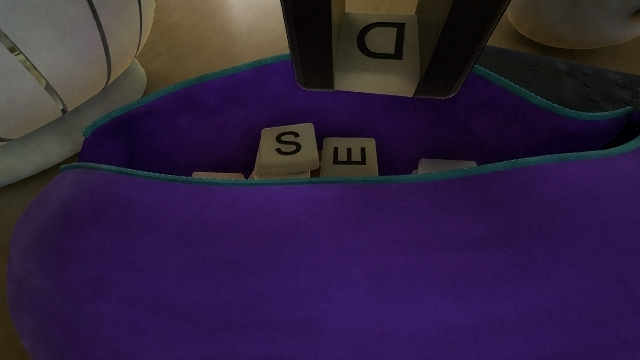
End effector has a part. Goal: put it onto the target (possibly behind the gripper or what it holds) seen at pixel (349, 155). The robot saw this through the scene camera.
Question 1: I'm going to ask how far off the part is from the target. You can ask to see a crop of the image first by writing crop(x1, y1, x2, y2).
crop(250, 0, 540, 290)
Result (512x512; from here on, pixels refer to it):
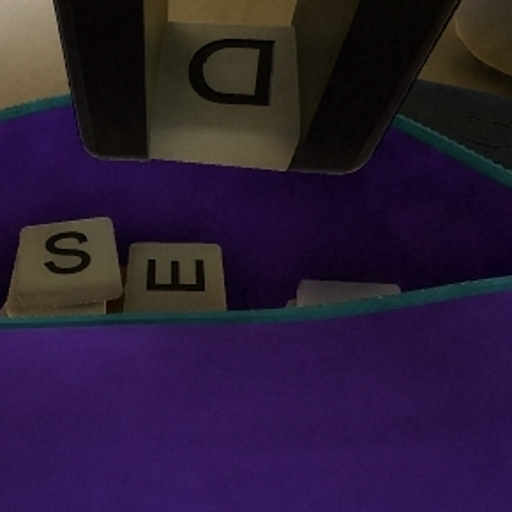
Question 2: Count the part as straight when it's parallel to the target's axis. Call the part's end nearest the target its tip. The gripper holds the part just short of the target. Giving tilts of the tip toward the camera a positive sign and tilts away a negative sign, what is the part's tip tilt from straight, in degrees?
-10°
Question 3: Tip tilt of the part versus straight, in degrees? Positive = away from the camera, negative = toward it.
+10°
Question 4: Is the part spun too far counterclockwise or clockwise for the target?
Clockwise
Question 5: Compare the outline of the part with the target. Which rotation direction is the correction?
Counterclockwise
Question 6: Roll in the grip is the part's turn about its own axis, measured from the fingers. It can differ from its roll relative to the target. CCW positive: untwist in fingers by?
+4°
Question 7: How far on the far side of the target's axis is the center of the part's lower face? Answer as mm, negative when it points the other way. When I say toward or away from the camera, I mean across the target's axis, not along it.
-3.3
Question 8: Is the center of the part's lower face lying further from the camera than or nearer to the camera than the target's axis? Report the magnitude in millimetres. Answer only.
3.3 mm nearer
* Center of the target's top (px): (175, 275)
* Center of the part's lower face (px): (222, 109)
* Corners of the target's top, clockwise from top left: (129, 240), (221, 241), (228, 316), (122, 313)
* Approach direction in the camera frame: [0.06, 0.58, 0.81]
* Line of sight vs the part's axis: 52°
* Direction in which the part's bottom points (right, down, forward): [0.08, 0.43, 0.90]
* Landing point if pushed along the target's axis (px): (197, 290)
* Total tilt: 10°
